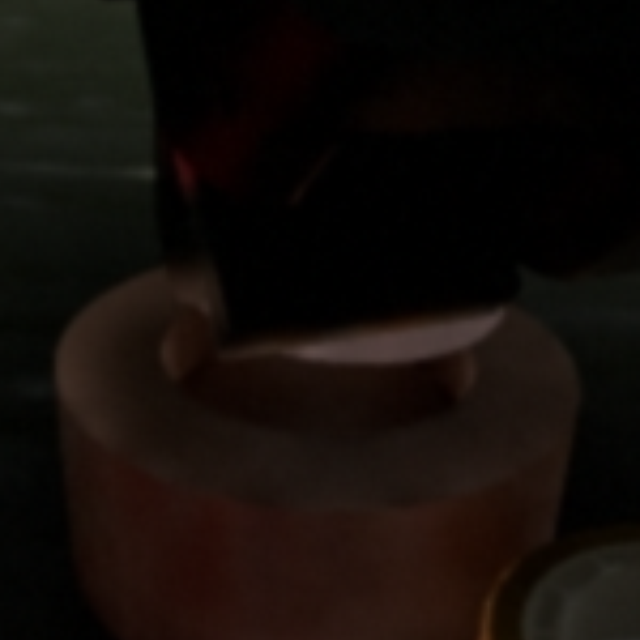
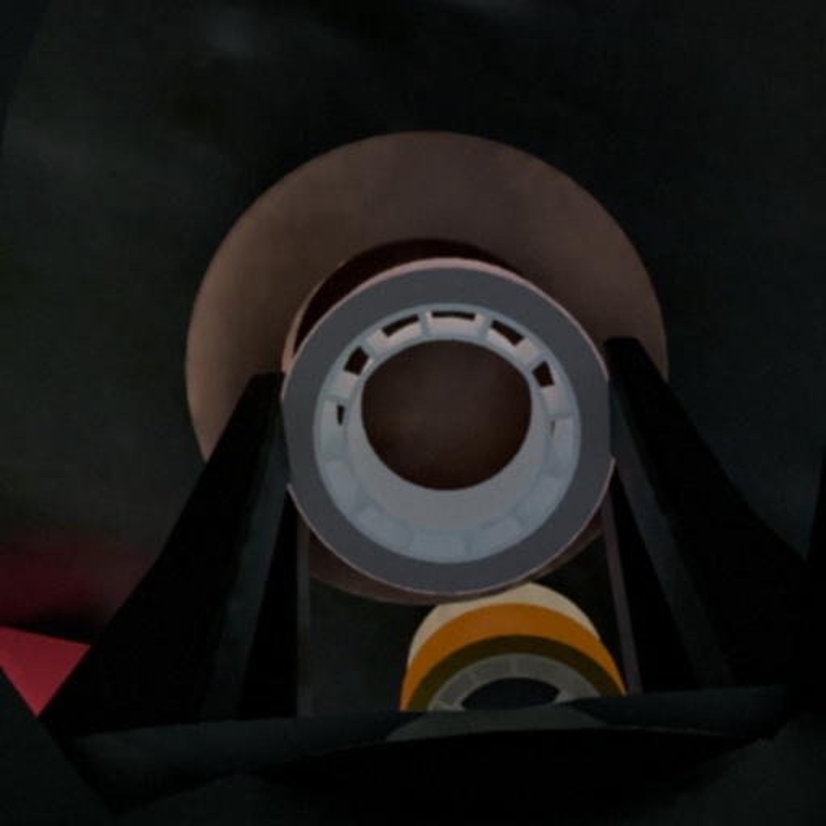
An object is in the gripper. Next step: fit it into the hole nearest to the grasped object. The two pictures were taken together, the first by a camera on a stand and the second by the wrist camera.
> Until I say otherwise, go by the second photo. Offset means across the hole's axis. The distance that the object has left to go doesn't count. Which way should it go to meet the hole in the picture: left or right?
Left

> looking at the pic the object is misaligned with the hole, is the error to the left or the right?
to the right

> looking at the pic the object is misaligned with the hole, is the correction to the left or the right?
to the left

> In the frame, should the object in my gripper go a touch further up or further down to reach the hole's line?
up
